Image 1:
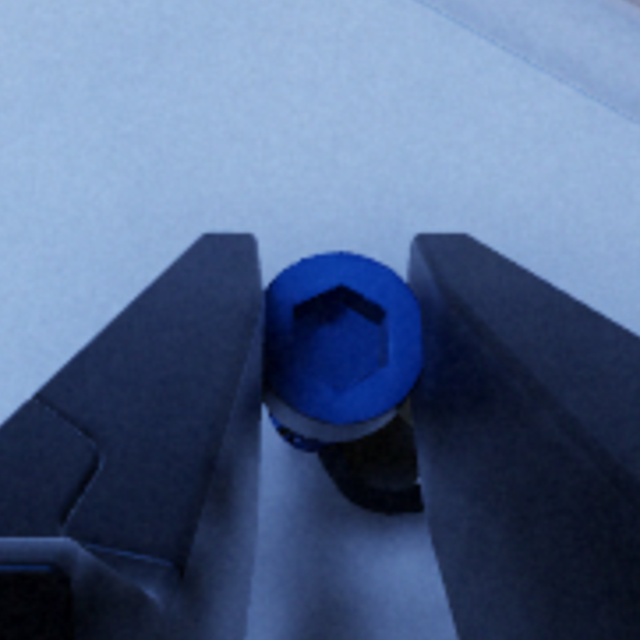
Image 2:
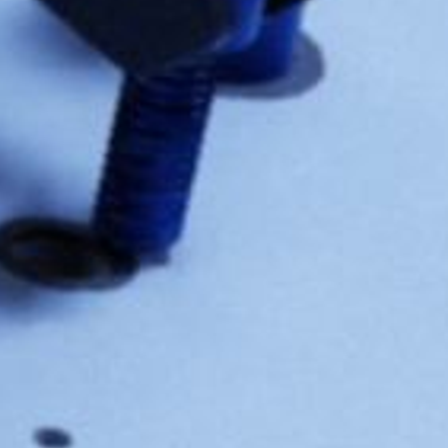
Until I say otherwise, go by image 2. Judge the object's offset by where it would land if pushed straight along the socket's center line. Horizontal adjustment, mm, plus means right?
-5.8 mm

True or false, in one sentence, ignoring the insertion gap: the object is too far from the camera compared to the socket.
True, it is too far from the camera.

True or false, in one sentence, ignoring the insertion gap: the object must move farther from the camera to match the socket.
False, it must not move farther from the camera.
